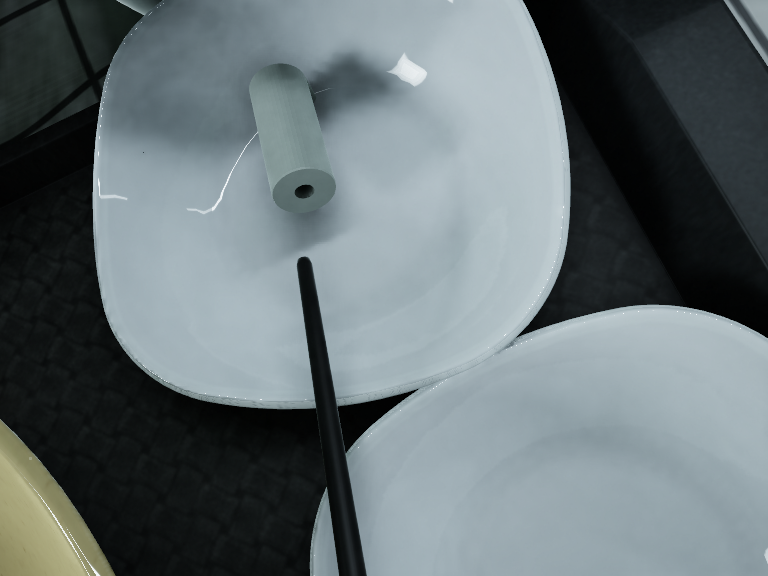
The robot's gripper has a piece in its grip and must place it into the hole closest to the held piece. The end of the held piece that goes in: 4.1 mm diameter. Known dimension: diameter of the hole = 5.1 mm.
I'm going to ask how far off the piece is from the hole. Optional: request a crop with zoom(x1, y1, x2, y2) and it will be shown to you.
zoom(180, 120, 390, 330)
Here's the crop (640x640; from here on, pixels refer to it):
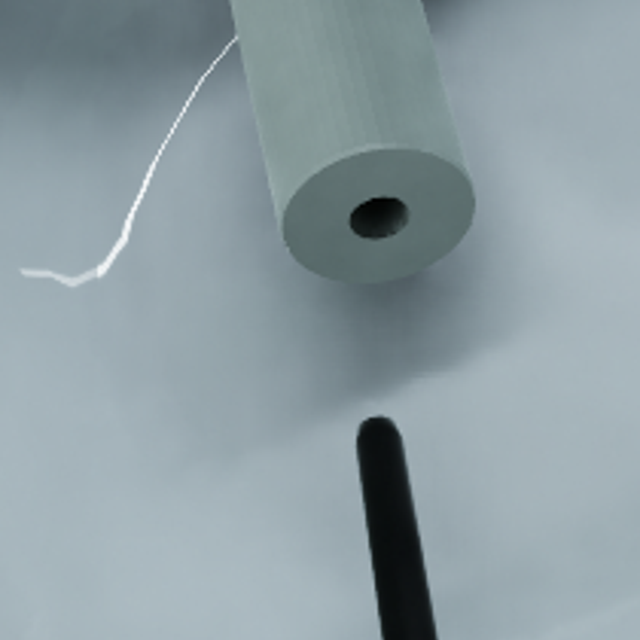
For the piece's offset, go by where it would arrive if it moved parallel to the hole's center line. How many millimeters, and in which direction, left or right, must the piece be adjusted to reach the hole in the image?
4.1 mm, right
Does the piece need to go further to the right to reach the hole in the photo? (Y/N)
Y
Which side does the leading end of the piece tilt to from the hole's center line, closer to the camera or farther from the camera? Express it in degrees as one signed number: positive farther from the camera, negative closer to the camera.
-3
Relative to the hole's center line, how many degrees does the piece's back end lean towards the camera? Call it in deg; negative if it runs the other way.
-3
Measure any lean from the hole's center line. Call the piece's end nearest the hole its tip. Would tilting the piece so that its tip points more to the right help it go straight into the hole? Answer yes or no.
no
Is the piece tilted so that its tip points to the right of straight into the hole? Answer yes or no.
yes
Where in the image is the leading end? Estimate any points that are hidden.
(376, 422)
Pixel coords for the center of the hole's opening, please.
(379, 218)
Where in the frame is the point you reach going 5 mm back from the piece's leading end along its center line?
(384, 475)
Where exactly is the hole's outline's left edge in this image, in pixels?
(349, 225)
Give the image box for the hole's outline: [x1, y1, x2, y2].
[348, 196, 410, 239]
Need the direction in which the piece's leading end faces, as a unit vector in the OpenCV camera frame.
[-0.19, -0.85, 0.50]
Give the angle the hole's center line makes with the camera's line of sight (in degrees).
49
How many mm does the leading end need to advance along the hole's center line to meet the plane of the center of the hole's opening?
20.7 mm
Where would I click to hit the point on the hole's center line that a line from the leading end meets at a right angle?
(428, 412)
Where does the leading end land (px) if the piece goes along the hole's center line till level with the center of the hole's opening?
(330, 227)
